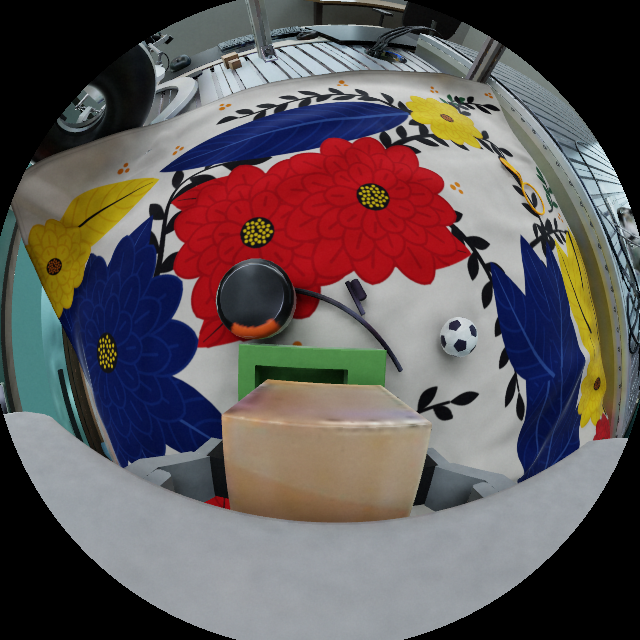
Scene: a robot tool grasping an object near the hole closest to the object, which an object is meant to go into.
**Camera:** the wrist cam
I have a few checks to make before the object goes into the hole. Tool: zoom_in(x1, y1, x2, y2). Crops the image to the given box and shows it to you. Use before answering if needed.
zoom_in(140, 360, 380, 600)
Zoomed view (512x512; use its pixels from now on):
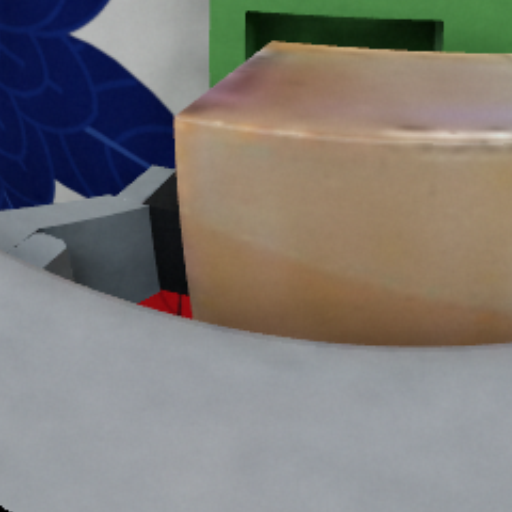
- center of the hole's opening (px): (340, 112)
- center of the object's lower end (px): (386, 162)
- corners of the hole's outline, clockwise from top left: (245, 10), (444, 20), (432, 199), (247, 188)
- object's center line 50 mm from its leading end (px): (388, 287)
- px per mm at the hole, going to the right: 3.1
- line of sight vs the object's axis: 25°
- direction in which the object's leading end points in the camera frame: [0.00, 0.08, 1.00]
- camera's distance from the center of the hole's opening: 16.0 cm
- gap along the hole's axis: 37.1 mm
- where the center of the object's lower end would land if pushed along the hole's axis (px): (384, 116)
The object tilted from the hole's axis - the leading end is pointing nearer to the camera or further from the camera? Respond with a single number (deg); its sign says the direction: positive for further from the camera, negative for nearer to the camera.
0
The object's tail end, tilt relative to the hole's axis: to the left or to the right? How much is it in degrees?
left, 1°
